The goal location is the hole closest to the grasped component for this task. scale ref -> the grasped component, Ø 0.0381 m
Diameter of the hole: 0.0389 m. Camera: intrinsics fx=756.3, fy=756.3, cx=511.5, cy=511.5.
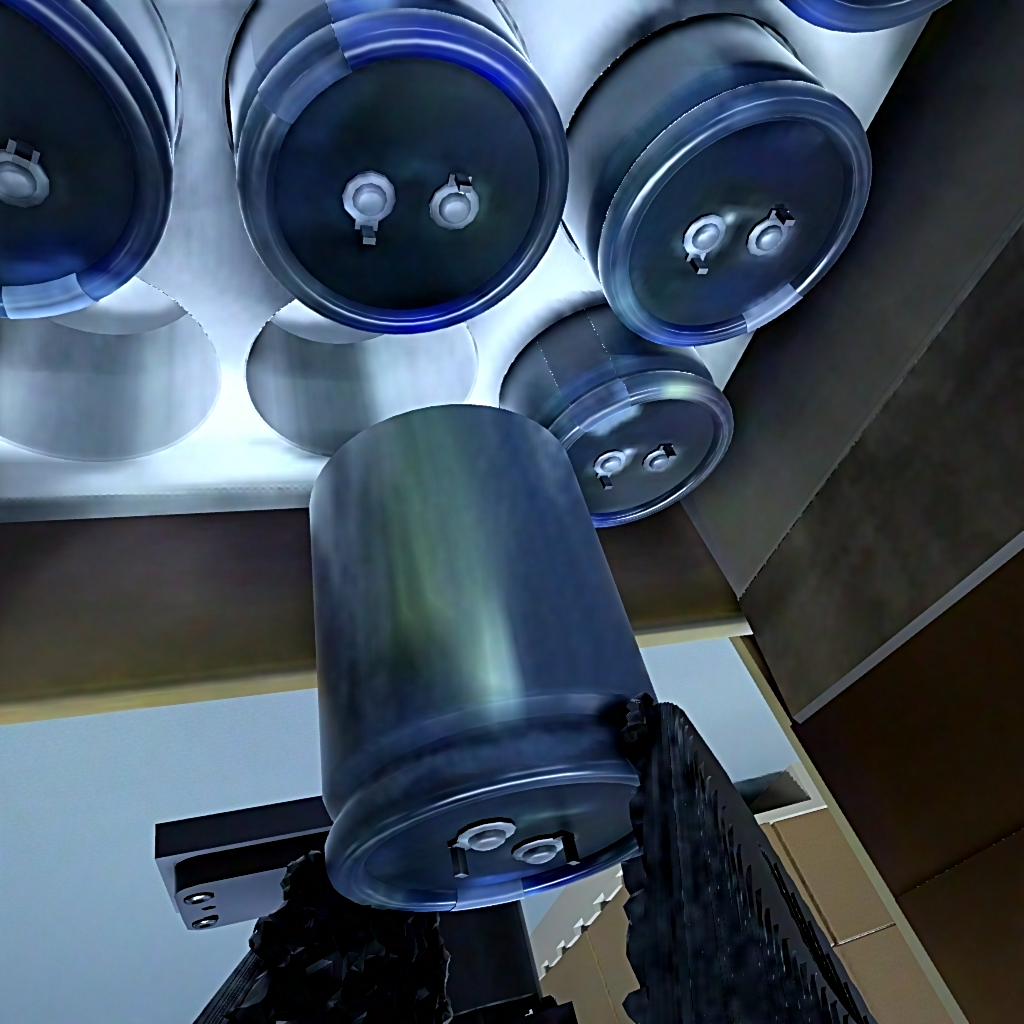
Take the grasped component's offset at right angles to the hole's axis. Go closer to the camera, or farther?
Farther.

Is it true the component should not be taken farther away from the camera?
No

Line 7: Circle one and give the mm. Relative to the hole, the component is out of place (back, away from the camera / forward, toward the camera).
Forward, toward the camera, 3.5 mm

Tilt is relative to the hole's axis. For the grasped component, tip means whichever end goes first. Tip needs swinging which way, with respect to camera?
Toward the camera.

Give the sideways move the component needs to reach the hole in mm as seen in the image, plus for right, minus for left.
-7.8 mm

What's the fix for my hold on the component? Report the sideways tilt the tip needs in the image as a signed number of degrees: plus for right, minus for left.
-2°

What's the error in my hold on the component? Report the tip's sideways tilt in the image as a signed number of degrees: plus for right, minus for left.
2°
